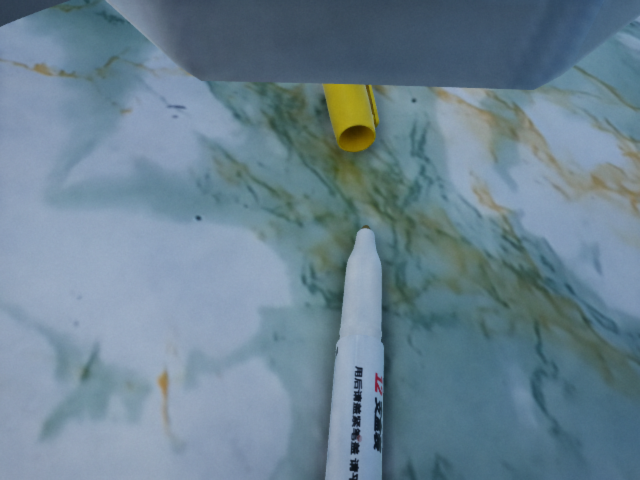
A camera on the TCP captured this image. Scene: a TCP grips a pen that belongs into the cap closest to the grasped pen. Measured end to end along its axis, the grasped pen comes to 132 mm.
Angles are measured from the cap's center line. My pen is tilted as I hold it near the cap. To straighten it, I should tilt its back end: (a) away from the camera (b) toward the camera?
a

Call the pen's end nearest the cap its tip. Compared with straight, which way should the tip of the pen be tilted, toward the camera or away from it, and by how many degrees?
Toward the camera, 4.2°

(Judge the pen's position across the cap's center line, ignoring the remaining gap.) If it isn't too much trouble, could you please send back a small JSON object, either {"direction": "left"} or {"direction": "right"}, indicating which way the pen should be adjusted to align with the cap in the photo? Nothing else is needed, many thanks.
{"direction": "right"}

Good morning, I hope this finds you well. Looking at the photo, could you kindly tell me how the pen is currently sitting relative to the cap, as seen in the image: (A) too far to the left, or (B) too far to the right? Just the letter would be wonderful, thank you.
A

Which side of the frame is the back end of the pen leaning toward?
Left

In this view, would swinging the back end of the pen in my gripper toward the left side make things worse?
Yes

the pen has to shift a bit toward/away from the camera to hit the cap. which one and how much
toward, 1.8 mm

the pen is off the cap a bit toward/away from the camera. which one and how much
away, 1.8 mm
